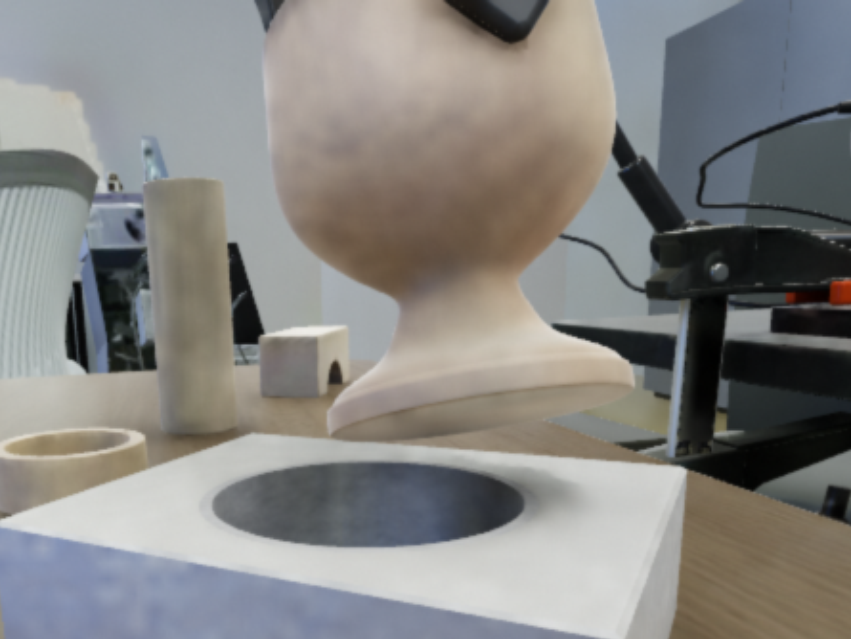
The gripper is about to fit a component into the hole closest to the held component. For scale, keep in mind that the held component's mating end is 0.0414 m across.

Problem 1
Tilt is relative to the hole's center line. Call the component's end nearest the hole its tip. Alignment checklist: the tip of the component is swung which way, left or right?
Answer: right
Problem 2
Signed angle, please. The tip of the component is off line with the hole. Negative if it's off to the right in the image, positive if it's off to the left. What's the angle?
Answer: -8°
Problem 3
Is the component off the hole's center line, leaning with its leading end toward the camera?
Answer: Yes
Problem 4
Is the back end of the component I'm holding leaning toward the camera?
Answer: No.
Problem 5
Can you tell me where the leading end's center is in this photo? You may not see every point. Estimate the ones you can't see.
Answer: [475, 417]
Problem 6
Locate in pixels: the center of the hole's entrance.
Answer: [364, 496]
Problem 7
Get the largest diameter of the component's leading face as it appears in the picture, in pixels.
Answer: 309 px
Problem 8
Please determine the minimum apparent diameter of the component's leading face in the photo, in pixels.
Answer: 35 px
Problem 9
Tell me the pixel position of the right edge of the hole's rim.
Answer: [523, 498]
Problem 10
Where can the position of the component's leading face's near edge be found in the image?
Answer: [480, 396]
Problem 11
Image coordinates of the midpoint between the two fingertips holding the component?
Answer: [394, 126]
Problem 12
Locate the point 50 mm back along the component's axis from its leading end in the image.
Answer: [424, 81]
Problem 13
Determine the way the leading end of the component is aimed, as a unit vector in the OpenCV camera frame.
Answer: [0.12, 0.99, -0.10]
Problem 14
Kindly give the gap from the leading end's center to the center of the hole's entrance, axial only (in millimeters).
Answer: 11.3 mm
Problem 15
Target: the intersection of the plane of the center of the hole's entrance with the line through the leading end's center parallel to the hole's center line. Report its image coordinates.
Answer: [474, 495]
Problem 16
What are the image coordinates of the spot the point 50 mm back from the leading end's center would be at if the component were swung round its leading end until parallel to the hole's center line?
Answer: [482, 26]
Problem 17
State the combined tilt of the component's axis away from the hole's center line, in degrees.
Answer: 19°
